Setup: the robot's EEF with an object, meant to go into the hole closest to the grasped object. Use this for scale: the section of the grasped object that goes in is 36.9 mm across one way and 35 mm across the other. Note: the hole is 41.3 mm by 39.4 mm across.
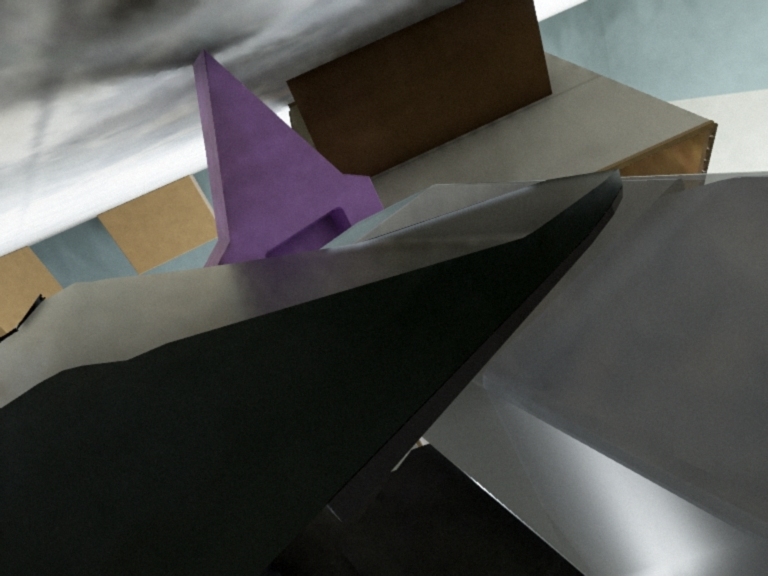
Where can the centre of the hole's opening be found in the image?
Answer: [325, 267]

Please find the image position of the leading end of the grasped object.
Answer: [347, 272]

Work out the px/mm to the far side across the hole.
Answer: 2.0

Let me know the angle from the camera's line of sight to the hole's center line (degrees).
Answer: 28 degrees

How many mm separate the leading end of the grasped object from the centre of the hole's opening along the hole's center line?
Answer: 22.2 mm

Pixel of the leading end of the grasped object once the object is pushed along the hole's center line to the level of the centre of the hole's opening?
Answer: [321, 268]

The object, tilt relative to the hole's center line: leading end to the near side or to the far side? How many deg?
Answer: far side, 4 degrees

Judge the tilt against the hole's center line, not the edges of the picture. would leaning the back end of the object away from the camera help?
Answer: yes

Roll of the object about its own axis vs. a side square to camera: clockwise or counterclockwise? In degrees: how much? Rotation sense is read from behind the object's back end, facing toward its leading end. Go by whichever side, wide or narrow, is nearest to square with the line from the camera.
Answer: clockwise, 36 degrees

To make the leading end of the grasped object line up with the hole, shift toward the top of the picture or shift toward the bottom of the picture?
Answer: up

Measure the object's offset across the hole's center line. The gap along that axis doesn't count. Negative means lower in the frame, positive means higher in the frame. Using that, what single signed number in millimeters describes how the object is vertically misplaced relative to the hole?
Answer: -0.7 mm

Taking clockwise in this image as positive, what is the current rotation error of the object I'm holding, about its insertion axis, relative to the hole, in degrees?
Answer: -3°

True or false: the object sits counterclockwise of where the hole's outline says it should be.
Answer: True.

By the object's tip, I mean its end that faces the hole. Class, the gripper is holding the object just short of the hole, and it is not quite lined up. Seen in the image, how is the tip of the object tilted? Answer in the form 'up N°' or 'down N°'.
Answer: up 5°

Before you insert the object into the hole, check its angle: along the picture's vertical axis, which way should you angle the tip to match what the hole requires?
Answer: Down

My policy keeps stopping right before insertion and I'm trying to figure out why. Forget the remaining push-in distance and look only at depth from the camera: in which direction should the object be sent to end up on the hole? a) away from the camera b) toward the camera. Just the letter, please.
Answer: a

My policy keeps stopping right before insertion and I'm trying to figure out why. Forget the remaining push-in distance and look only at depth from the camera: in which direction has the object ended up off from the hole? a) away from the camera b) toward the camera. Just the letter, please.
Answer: b
